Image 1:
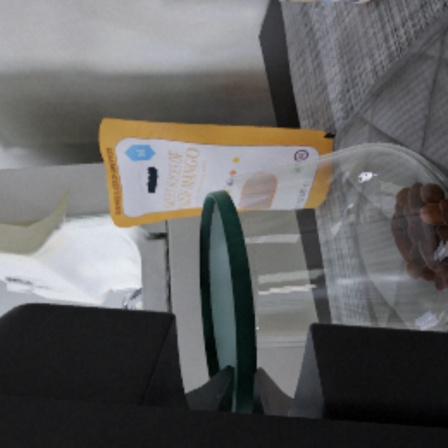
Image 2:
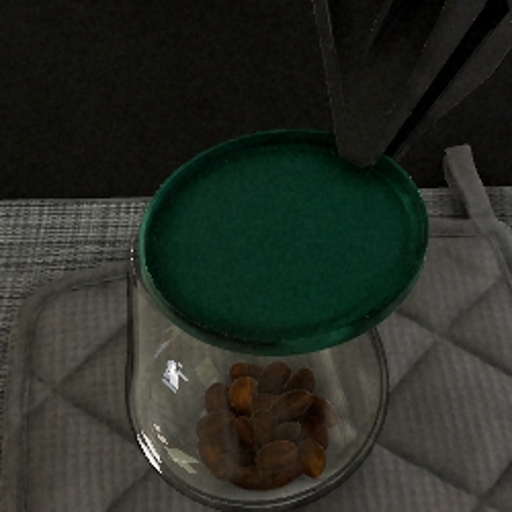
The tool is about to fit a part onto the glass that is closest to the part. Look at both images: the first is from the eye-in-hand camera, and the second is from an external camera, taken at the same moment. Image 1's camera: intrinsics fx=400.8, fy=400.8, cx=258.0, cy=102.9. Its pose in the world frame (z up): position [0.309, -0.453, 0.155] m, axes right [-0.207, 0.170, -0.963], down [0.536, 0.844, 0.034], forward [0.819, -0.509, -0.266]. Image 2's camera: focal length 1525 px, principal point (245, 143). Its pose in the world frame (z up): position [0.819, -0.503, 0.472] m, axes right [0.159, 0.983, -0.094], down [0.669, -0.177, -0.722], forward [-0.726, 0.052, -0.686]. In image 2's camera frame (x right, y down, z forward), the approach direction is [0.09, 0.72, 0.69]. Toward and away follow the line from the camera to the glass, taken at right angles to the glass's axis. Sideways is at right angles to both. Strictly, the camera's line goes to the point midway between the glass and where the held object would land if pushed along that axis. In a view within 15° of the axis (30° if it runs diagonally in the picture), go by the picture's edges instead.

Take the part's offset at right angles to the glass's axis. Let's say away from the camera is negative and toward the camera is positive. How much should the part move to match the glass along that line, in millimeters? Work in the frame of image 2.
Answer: -6.3 mm
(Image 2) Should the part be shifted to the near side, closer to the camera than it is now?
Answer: No
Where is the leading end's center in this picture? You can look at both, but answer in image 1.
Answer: (228, 296)
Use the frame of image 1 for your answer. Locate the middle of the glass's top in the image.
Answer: (235, 257)
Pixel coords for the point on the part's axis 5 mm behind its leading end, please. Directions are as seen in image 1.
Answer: (216, 298)
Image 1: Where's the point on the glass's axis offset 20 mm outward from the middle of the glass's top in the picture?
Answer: (189, 263)
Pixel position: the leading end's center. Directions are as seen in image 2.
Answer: (282, 241)
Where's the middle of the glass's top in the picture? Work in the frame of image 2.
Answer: (235, 241)
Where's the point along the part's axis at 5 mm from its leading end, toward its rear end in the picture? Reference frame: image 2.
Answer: (280, 230)
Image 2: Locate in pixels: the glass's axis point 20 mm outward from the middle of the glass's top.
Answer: (229, 197)
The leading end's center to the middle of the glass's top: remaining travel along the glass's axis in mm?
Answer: 4.0 mm
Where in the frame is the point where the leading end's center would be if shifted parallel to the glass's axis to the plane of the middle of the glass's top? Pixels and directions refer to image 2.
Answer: (283, 250)
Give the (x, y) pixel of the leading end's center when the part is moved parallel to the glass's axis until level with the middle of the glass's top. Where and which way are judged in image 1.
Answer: (237, 295)
